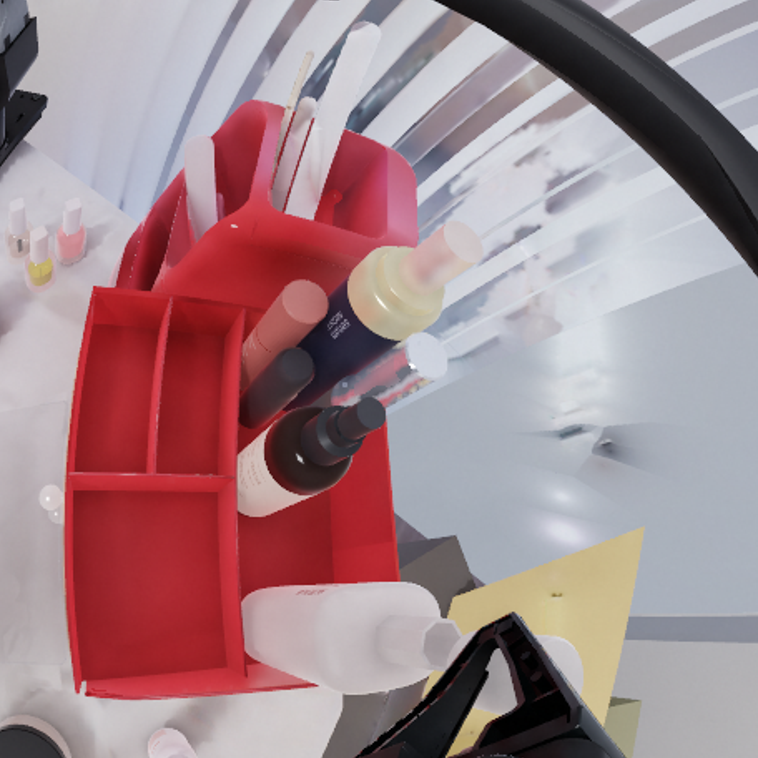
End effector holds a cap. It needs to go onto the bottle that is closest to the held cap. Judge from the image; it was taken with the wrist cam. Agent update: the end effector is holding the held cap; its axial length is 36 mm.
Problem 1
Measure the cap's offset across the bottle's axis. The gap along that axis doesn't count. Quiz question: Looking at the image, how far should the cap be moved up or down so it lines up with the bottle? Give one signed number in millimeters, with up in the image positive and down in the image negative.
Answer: +7 mm
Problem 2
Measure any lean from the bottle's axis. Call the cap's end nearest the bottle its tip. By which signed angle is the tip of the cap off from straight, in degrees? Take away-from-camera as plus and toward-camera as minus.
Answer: +7°
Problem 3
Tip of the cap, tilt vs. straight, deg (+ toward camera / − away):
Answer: -7°
